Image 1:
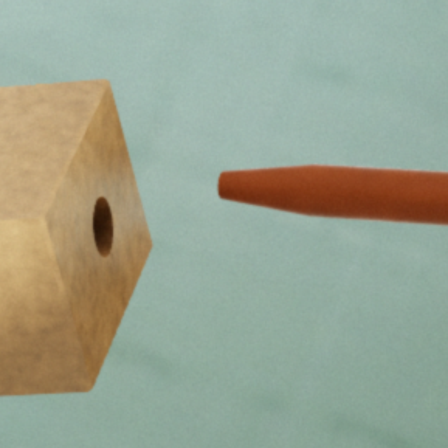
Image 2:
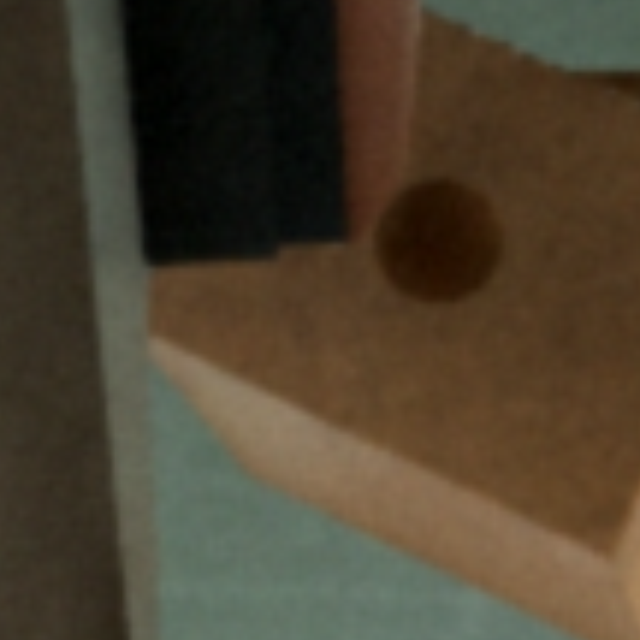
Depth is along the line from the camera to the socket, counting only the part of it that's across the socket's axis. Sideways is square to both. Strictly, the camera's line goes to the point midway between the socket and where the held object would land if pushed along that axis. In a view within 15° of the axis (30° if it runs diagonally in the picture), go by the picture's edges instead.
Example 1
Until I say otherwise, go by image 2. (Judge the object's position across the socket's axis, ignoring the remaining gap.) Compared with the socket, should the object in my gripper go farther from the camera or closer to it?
It should go farther from the camera.

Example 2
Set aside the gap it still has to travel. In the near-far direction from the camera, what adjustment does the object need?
Move it farther from the camera.

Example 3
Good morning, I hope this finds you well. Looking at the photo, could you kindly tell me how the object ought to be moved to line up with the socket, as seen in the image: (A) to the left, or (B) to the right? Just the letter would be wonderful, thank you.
B

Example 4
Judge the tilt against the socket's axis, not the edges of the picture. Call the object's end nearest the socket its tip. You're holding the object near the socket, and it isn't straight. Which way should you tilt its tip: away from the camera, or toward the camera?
toward

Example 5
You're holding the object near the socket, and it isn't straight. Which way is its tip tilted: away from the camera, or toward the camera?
away

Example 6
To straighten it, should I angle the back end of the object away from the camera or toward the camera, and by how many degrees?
Away from the camera, 4 degrees

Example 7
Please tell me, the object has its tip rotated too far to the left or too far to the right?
Too far to the left.

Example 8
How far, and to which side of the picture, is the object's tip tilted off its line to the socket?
7° to the left

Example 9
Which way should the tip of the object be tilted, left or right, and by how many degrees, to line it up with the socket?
Right, 7 degrees
